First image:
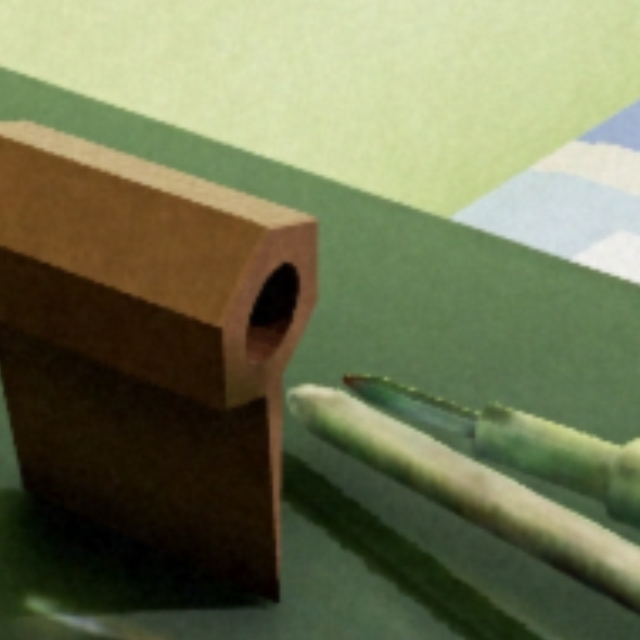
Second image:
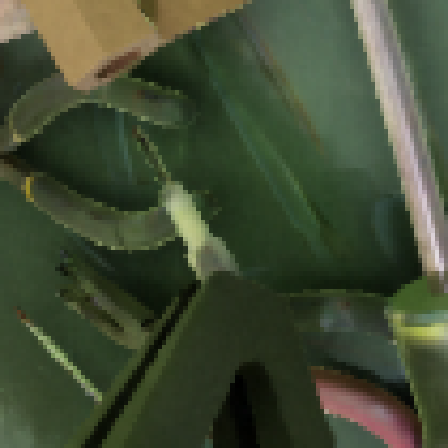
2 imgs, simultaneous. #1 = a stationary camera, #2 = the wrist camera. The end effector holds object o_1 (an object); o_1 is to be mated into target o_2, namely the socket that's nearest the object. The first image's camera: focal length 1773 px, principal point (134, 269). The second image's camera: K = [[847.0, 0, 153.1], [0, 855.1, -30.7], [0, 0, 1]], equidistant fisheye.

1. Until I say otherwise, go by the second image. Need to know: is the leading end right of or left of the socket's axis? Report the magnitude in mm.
3.0 mm left
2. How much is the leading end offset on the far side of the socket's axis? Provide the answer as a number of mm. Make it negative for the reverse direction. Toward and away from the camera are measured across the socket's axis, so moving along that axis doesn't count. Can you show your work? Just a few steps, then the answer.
The second image: leading end at (134, 126), socket at (118, 64)
The first image: leading end at (344, 379), socket at (272, 313)
Let g be the gap along the axis, d the offset away from the second image's camera, and s the offset to the right in the second image
s ≈ -3.0 mm
In the second image it looks 10.2 mm out along the axis: 0.98 g + 0.22 d = 10.2
In the first image it looks 2.9 mm across the axis (down is positive): 0.93 d + 0.36 s = 2.9
Solving: g = 9.4 mm, d = 4.3 mm
Answer: 4.3
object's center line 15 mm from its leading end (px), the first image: (520, 442)
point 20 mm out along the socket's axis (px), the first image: (493, 394)
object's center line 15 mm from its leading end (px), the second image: (178, 204)
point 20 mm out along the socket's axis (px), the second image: (181, 168)
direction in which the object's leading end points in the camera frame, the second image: [-0.49, -0.82, 0.29]
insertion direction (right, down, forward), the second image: [-0.52, -0.81, 0.29]
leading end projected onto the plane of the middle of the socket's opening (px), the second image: (105, 78)
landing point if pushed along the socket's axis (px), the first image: (241, 340)
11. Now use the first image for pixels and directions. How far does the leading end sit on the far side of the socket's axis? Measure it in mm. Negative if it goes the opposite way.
-4.3
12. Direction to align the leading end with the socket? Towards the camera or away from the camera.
away
